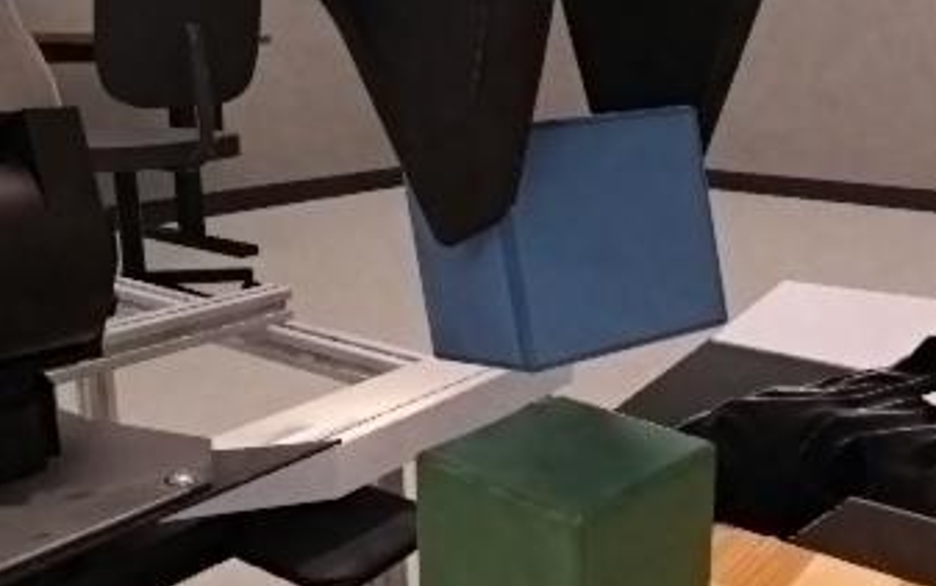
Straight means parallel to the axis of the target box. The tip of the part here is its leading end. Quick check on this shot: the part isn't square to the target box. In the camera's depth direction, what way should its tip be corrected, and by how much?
Away from the camera, 10.1°
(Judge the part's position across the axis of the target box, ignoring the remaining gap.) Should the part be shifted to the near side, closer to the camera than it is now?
Yes
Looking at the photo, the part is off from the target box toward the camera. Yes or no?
No
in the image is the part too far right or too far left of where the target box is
too far right
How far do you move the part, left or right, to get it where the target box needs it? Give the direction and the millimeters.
0.7 mm left
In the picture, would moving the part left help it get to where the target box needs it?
Yes
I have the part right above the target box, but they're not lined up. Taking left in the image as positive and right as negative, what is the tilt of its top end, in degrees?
9.7°
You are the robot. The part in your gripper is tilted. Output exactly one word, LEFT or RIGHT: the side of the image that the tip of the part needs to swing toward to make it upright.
LEFT
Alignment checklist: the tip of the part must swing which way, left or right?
left
